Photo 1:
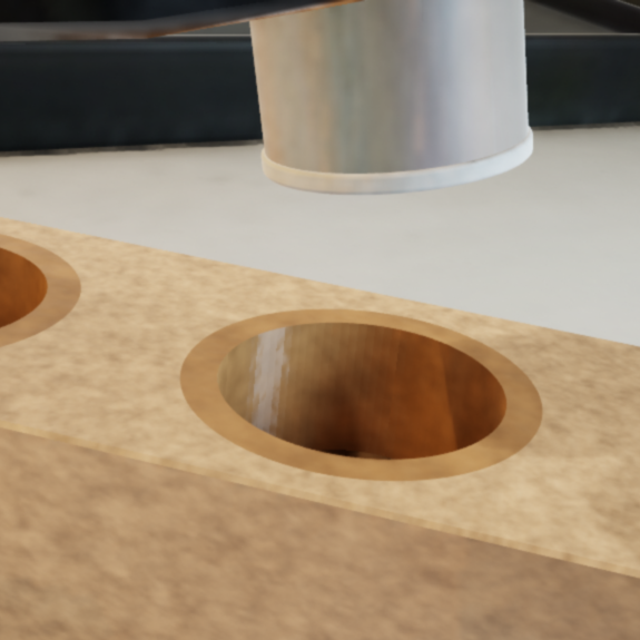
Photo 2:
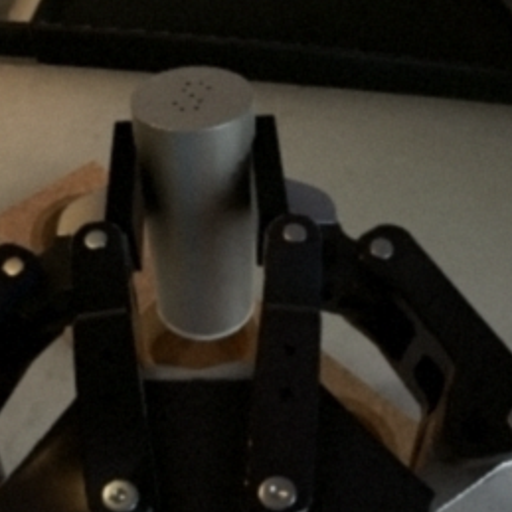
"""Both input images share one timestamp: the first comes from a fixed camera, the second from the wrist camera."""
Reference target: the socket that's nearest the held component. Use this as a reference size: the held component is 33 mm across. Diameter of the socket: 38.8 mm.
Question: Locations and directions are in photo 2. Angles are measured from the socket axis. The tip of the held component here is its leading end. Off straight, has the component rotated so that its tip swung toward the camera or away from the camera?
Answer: Toward the camera
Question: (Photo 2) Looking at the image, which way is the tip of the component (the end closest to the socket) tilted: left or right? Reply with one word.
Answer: right
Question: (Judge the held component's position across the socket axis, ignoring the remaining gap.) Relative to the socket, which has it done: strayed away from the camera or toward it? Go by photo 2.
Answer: toward
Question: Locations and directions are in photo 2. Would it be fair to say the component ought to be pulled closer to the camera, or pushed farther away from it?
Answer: pushed
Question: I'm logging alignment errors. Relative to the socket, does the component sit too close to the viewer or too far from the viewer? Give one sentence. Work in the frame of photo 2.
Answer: It sits too close to the viewer.
